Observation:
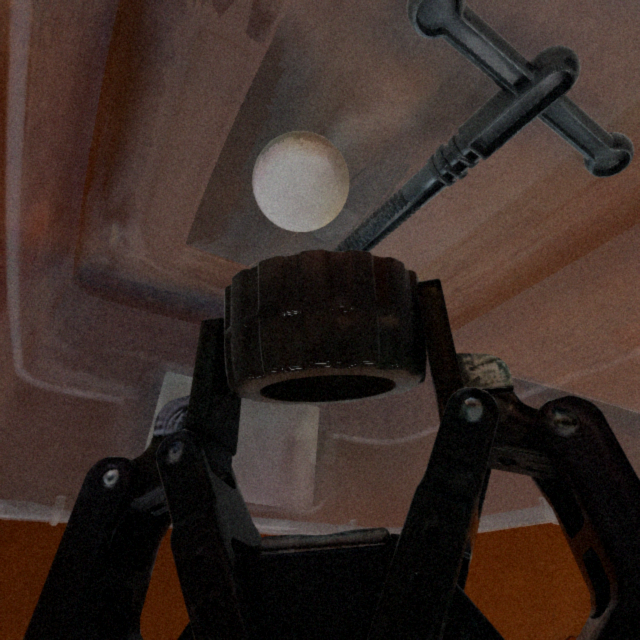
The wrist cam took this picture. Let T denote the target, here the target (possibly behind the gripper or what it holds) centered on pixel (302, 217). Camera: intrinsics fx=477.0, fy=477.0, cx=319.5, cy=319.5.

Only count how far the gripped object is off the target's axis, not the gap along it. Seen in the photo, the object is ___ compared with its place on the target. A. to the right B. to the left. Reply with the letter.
A
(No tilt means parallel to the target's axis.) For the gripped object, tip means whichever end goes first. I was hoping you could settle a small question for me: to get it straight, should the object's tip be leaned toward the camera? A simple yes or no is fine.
No
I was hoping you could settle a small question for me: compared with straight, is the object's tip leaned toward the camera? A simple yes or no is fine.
Yes
